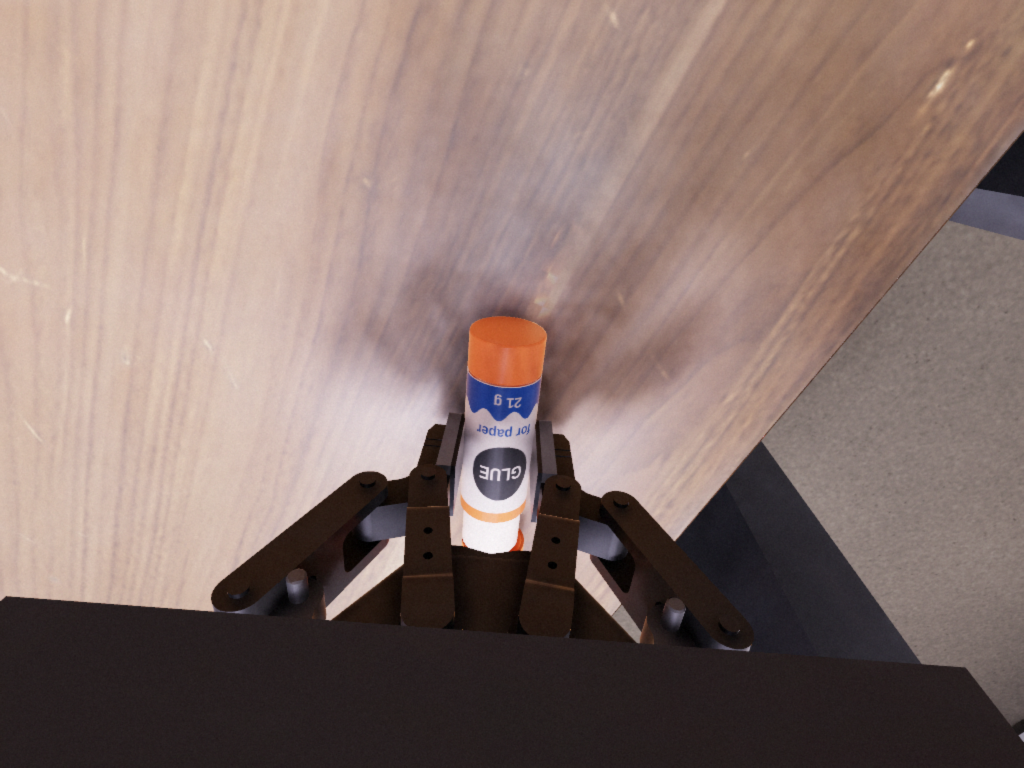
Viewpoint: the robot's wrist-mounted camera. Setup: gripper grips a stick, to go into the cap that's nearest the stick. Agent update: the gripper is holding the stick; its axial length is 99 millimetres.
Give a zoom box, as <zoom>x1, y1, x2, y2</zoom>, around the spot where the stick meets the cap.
<zoom>430, 350, 680, 600</zoom>
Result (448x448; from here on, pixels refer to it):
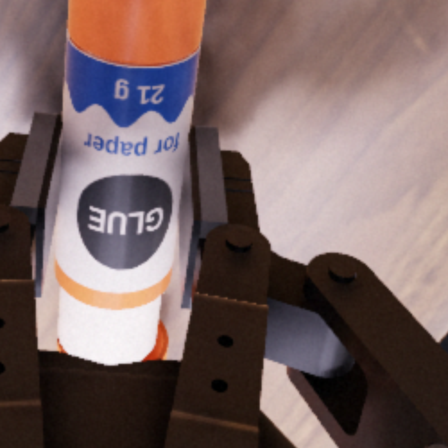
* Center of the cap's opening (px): (113, 336)
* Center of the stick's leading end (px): (107, 331)
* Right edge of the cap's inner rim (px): (163, 340)
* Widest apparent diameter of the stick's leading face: 99 px
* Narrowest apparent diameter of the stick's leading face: 71 px
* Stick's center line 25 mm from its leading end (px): (114, 253)
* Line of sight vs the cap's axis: 47°
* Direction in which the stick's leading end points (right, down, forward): [-0.09, 0.88, 0.47]
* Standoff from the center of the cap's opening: 2 mm
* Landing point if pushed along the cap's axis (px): (106, 336)
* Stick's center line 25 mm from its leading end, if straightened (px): (113, 252)
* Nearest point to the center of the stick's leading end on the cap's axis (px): (113, 331)
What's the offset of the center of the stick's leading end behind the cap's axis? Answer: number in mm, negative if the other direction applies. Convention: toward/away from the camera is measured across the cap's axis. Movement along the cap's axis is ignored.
0
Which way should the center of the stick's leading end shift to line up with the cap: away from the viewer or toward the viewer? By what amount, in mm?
0 mm
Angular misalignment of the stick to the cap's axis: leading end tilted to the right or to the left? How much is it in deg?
1° left
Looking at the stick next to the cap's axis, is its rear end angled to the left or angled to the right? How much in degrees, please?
1° right
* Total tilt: 1°
